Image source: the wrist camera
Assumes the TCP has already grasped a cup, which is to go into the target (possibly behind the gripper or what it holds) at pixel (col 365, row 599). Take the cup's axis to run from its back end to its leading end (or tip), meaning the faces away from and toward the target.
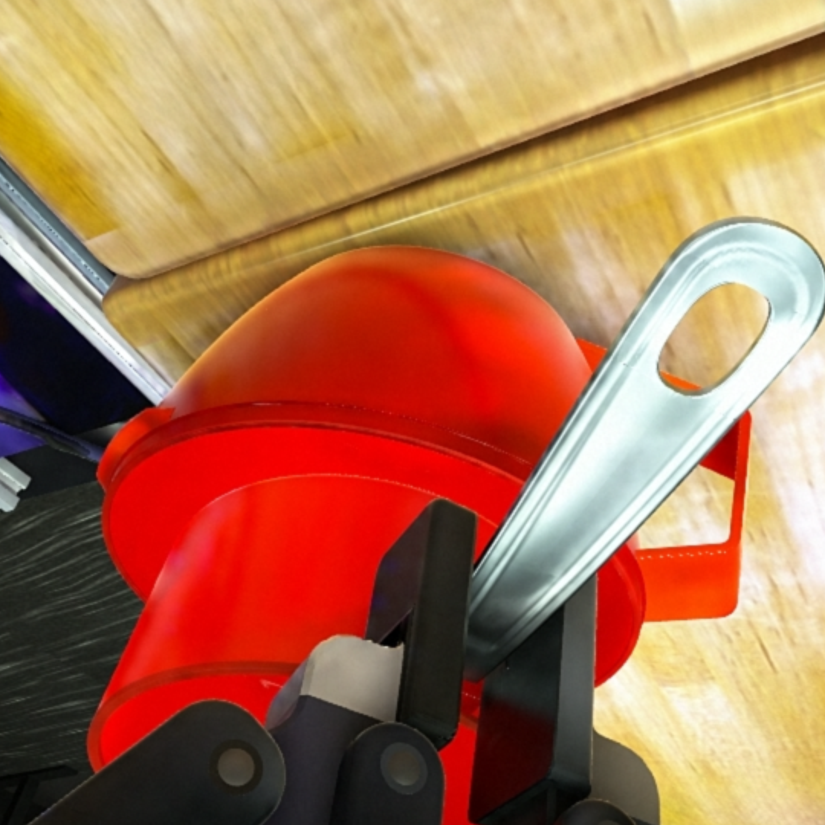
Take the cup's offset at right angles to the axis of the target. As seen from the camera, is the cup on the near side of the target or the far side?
near
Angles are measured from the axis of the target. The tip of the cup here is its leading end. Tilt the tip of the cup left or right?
Right
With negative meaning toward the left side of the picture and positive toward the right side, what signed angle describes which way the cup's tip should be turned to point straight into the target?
+2°
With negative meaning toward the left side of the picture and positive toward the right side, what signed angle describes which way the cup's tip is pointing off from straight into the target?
-2°
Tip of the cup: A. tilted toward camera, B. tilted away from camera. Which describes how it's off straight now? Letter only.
B
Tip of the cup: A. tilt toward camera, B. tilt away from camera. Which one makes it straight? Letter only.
A
